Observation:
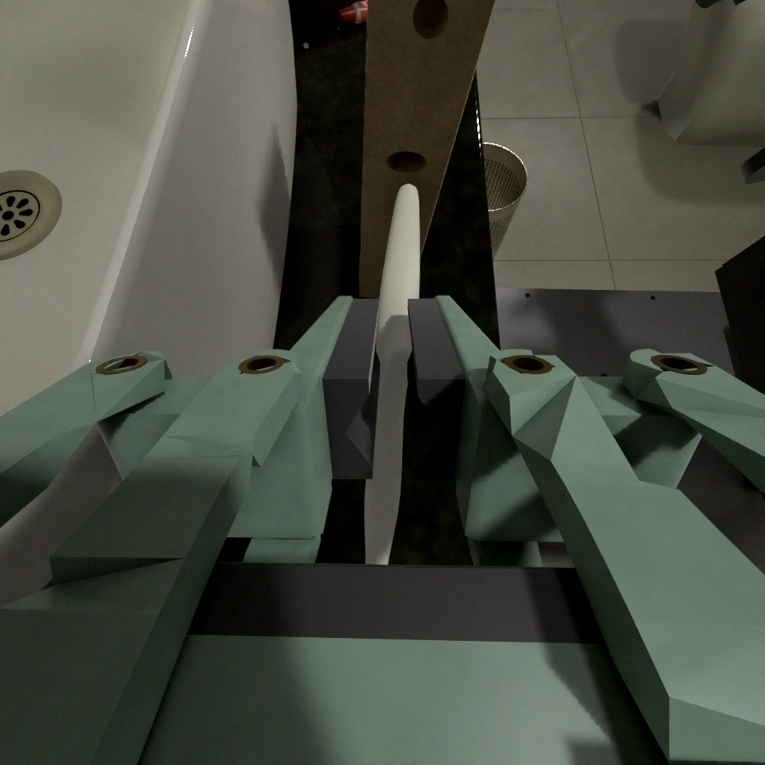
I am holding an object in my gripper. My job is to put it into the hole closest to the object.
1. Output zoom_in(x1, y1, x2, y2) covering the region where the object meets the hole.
zoom_in(260, 90, 500, 330)
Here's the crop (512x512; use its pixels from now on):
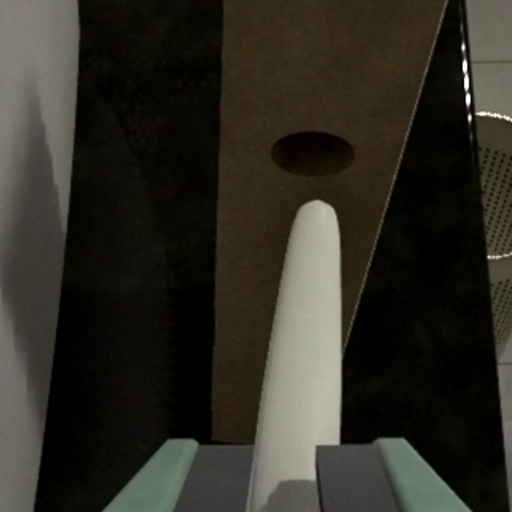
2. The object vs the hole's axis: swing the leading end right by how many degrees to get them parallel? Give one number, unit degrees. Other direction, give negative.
0
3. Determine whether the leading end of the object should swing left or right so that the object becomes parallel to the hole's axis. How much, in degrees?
0 degrees
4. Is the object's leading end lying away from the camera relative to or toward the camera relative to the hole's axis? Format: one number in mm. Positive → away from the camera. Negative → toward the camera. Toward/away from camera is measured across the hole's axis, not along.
-1.6
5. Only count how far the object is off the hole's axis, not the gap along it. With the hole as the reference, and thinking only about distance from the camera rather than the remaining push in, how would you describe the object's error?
Closer to the camera than the target
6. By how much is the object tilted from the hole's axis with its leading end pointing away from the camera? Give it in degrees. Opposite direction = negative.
-5
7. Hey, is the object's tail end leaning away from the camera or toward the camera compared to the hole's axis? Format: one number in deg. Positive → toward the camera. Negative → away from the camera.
-5
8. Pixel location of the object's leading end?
(317, 202)
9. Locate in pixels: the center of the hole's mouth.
(312, 154)
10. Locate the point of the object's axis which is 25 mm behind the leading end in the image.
(305, 343)
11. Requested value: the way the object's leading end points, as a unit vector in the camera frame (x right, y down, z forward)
[0.09, -0.98, 0.20]
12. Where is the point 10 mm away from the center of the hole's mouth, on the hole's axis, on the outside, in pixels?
(308, 202)
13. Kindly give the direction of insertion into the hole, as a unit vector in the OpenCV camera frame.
[0.09, -0.95, 0.29]
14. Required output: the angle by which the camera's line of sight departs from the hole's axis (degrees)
41
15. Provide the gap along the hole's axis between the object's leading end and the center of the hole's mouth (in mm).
11.6
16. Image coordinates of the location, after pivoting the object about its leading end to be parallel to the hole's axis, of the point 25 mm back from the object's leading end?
(306, 334)
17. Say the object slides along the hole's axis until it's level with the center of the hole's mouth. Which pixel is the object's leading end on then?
(322, 146)
